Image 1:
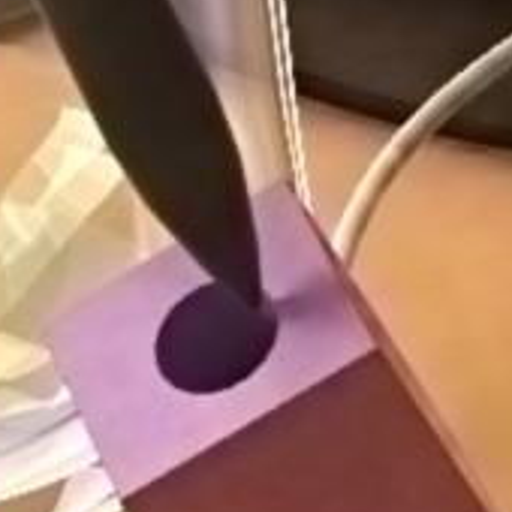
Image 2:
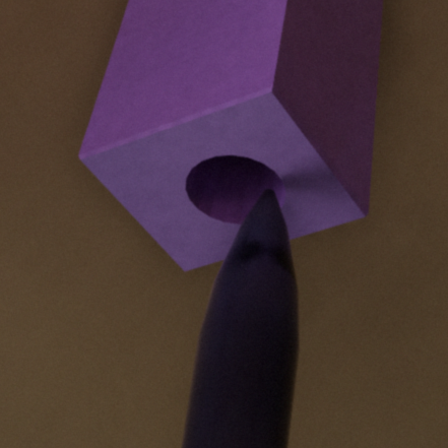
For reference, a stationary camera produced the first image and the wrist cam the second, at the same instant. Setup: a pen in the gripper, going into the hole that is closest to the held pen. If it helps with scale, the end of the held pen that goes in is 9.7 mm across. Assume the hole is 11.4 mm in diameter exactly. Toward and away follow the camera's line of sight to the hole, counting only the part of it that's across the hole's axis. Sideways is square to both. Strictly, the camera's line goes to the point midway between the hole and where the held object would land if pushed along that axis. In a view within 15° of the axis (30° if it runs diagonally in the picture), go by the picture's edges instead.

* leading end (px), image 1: (254, 303)
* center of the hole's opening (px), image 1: (216, 336)
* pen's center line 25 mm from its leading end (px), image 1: (149, 94)
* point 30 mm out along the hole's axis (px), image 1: (66, 131)
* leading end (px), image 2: (269, 193)
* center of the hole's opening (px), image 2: (235, 190)
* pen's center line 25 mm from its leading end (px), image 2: (246, 364)
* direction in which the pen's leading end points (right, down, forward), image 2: [0.03, -0.56, 0.83]
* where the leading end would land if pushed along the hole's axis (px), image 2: (270, 182)
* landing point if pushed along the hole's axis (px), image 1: (262, 313)
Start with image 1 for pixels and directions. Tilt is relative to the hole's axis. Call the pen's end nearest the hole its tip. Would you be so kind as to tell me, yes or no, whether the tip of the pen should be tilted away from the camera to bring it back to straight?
Yes
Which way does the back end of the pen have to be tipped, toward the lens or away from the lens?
Toward the lens
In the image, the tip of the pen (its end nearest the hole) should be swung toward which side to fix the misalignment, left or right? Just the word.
right
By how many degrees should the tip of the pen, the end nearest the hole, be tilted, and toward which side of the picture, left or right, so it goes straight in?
6° to the right
